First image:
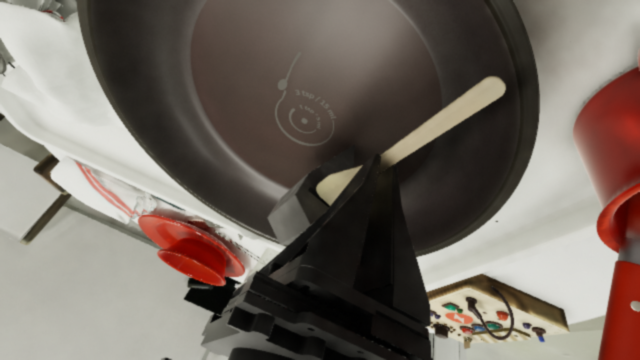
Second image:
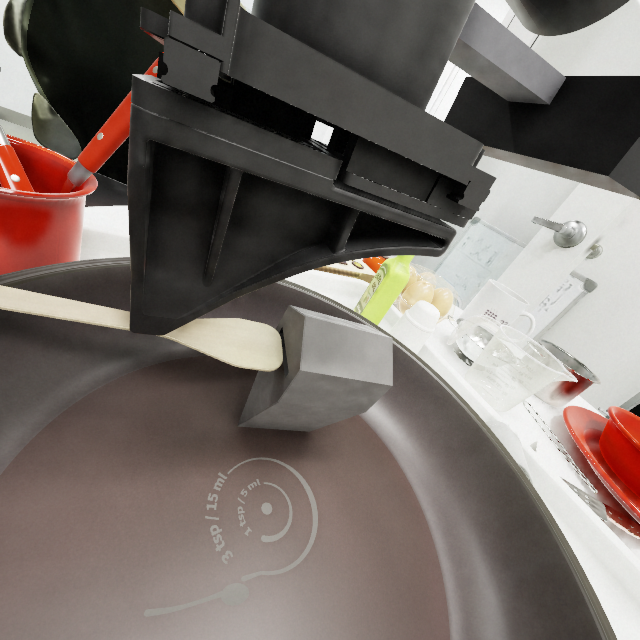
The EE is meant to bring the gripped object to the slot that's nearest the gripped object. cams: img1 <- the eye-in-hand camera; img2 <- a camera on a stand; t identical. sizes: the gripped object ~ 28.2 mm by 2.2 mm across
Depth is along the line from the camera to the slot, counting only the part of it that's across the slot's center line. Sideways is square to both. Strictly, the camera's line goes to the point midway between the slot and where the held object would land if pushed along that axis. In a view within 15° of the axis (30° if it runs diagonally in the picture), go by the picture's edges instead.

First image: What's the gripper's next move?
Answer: Twist the gripped object 4.5° anticlockwise, as seen from its back end. Then slide it straight in.

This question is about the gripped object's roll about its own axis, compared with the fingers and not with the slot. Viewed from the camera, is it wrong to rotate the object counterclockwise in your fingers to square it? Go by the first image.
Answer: No

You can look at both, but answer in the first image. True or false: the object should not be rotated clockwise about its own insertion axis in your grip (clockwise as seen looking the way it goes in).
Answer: True
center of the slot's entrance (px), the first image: (324, 201)
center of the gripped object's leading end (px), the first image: (326, 201)
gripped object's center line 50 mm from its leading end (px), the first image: (370, 171)
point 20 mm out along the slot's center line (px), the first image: (340, 190)
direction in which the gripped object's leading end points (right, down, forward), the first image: [-0.52, 0.43, 0.74]
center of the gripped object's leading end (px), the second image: (281, 349)
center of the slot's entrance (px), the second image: (283, 350)
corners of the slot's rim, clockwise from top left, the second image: (282, 326), (288, 372), (285, 378), (279, 332)
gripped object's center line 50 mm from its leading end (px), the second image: (173, 329)
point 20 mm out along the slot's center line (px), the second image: (244, 343)
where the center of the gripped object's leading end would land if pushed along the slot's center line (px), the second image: (283, 349)
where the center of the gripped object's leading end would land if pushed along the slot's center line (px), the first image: (325, 201)
